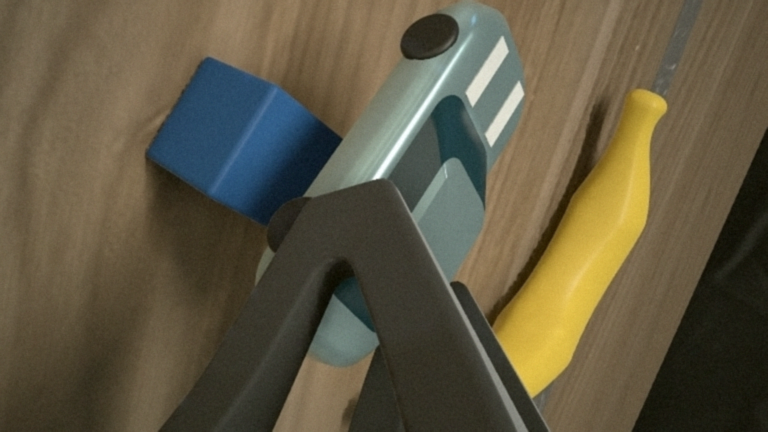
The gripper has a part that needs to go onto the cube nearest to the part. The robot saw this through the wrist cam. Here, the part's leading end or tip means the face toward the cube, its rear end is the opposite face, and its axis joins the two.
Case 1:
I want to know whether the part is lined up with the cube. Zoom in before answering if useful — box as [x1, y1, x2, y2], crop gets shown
[120, 0, 520, 400]
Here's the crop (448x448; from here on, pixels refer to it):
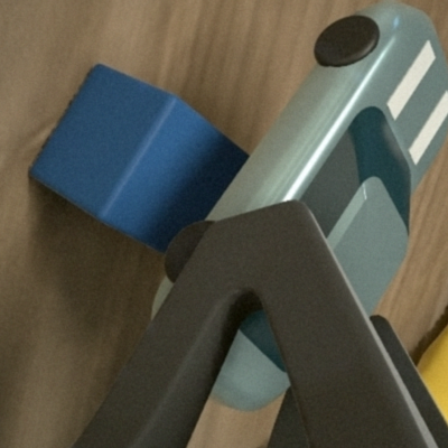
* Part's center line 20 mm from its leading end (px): [385, 222]
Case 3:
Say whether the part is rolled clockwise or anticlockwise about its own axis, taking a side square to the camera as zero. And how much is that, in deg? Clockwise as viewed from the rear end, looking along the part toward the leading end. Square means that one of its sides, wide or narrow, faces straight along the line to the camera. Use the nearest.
Clockwise, 25°
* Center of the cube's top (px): [182, 187]
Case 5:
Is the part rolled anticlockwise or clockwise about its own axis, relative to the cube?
Clockwise
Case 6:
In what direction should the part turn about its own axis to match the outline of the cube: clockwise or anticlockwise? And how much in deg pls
Anticlockwise, 12°
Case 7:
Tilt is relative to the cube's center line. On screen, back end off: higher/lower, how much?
Higher, 6°
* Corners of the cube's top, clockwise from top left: [174, 91], [256, 157], [189, 269], [96, 222]
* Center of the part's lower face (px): [289, 191]
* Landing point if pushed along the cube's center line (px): [216, 156]
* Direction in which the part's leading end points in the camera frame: [-0.75, -0.28, 0.60]
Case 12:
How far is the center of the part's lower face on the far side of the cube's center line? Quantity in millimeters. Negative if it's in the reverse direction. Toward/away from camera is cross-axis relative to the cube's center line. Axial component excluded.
4.2
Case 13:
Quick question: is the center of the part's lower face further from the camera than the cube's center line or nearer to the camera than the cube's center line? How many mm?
Further, 4.2 mm
